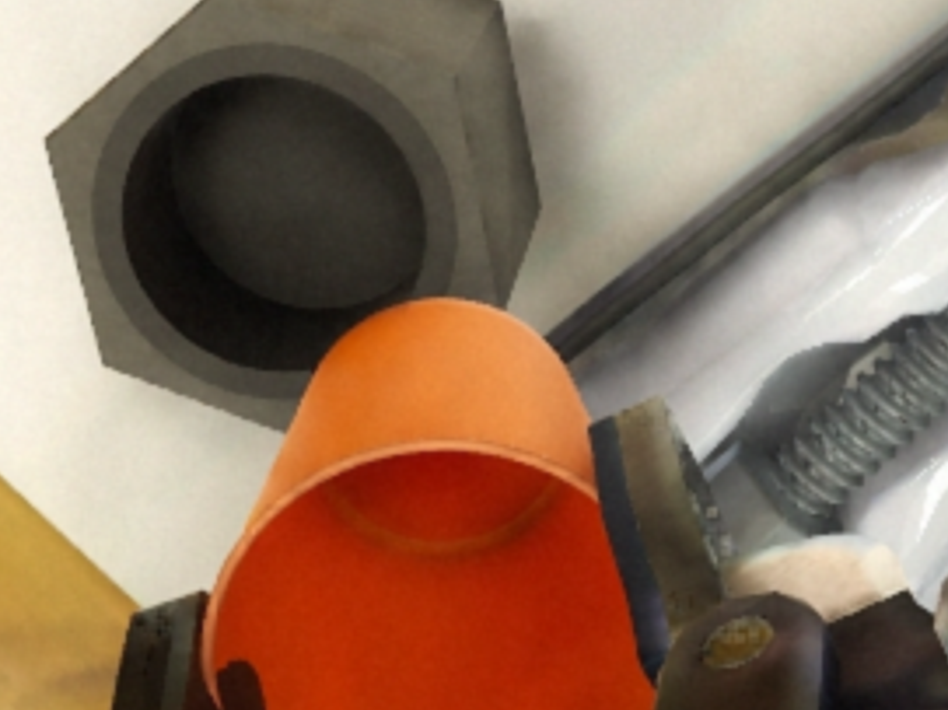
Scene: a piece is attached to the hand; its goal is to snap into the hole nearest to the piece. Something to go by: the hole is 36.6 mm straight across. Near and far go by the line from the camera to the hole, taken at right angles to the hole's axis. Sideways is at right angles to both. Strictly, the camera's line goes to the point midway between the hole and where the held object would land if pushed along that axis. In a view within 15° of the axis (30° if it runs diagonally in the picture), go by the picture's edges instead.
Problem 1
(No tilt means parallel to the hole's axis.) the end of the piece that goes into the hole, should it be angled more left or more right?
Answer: right
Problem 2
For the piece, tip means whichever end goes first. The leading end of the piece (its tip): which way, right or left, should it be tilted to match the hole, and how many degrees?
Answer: Right, 7°
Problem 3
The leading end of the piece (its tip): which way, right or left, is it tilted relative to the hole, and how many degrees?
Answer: Left, 7°
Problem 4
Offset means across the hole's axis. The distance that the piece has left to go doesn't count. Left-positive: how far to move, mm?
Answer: 27 mm
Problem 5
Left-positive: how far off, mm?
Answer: -27 mm
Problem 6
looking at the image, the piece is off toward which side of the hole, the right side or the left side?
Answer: the right side
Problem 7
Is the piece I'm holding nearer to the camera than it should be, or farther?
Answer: It's farther than it should be.
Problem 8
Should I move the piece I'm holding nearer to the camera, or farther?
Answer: I should move it nearer.
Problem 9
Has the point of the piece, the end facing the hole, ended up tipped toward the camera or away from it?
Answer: Away from it
